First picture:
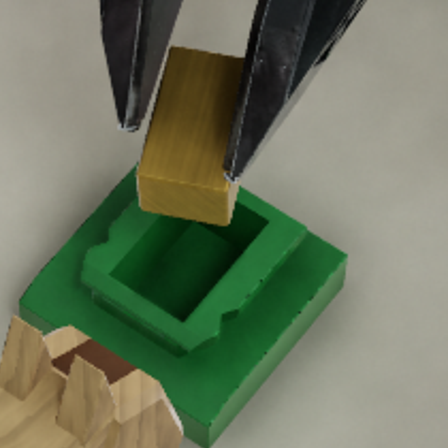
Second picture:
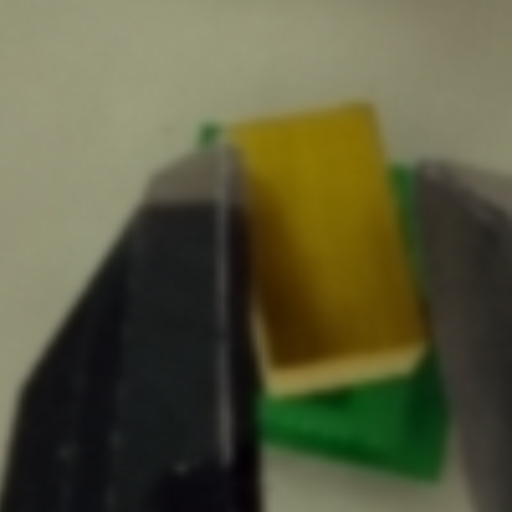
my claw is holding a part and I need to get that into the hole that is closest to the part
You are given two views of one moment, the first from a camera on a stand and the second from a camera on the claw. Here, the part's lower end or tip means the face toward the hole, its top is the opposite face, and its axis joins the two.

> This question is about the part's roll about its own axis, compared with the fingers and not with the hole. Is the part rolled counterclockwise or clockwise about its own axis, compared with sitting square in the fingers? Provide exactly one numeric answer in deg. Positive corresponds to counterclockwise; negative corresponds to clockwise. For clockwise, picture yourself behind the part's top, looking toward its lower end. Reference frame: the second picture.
8.1
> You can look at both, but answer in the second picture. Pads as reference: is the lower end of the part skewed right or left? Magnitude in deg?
Right, 0.1°
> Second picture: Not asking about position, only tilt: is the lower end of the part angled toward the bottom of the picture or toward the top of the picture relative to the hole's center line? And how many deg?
Down, 7.5°
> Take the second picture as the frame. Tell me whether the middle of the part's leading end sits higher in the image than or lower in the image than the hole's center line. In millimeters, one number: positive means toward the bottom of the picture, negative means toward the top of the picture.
0.2
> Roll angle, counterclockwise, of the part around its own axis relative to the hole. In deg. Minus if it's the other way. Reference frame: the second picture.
23.2
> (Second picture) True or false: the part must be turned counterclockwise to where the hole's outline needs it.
False
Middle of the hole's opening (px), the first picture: (189, 248)
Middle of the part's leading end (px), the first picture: (200, 154)
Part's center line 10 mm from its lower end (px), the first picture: (199, 128)
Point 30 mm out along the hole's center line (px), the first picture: (191, 159)
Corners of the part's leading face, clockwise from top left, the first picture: (173, 81), (261, 97), (229, 229), (138, 211)
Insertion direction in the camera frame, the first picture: [0.07, 0.47, 0.88]
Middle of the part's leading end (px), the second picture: (317, 268)
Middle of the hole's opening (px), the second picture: (316, 301)
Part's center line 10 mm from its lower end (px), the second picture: (321, 241)
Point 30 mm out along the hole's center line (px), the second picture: (331, 269)
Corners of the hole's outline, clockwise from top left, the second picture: (275, 193), (396, 219), (358, 415), (231, 386)
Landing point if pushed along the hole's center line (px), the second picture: (304, 302)
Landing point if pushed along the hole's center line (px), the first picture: (197, 250)
